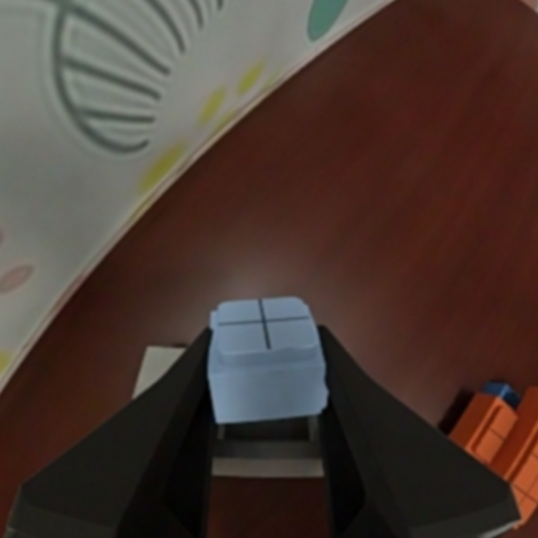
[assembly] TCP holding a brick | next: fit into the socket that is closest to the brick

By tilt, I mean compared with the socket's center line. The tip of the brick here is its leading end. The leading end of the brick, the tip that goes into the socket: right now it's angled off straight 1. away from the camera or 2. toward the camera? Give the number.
2

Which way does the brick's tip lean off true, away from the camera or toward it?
Toward

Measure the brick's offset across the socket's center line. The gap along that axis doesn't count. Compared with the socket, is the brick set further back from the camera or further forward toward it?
Further forward

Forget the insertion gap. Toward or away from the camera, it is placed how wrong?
Too much toward the camera

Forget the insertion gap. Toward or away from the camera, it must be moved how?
Away from the camera

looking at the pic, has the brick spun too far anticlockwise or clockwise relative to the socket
anticlockwise

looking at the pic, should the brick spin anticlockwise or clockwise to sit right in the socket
clockwise

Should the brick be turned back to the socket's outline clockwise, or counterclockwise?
clockwise
